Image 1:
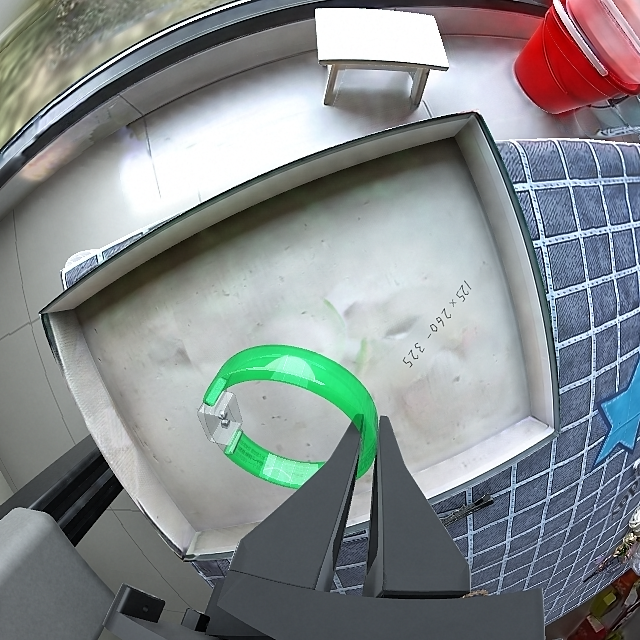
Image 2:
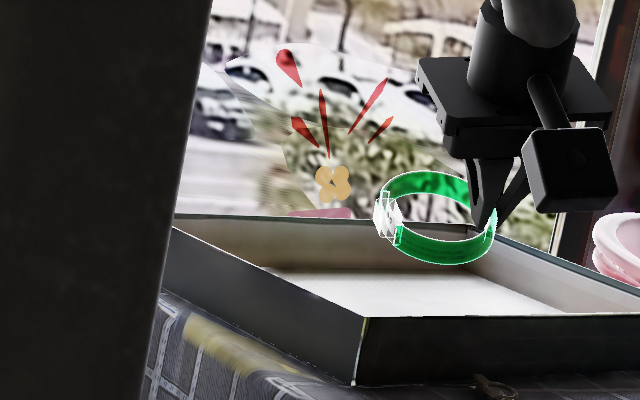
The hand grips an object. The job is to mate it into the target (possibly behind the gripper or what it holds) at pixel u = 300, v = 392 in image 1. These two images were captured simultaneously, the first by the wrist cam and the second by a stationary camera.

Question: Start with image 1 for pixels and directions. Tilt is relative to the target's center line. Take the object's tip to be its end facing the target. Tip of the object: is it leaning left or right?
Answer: Right.
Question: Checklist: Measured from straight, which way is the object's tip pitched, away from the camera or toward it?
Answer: The tip is pitched 25° toward the camera.
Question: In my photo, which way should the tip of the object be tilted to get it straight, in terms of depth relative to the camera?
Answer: Away from the camera
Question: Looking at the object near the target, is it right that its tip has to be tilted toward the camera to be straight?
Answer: No
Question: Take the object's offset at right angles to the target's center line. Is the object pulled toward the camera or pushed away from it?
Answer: pushed
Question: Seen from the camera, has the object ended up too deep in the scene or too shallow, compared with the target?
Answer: Too deep
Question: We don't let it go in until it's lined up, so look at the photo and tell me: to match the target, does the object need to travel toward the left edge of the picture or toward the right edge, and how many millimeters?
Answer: Toward the right edge, 1 mm
